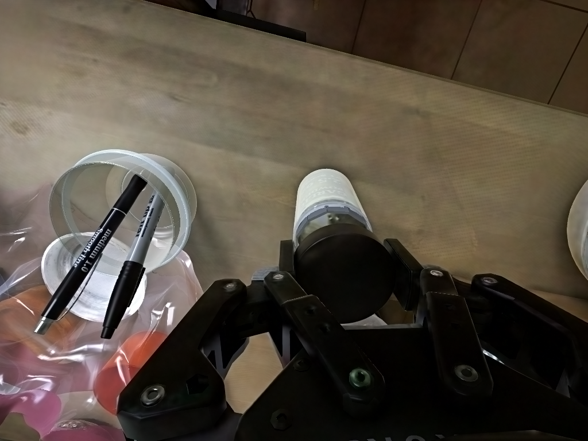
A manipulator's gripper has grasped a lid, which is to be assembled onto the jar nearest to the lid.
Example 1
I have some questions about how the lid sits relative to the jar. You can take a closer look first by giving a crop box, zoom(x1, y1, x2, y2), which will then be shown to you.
zoom(280, 180, 430, 330)
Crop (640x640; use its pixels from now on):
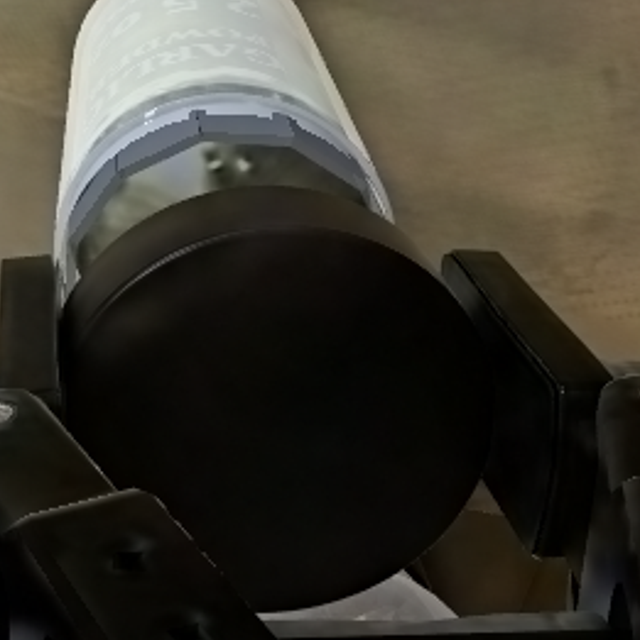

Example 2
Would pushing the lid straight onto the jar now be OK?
Not yet. Swing the lid's back end 4° left, pivoting on its leading end. Move the lid 4.3 mm to the near side. Then slide it straight on.
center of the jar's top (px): (232, 291)
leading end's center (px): (255, 376)
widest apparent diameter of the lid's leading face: 419 px
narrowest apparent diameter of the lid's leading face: 361 px
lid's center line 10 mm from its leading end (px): (271, 417)
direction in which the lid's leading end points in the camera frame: [-0.04, -0.34, 0.94]
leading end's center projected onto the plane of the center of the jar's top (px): (242, 318)
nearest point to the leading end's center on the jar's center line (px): (245, 347)
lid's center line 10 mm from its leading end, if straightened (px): (265, 418)
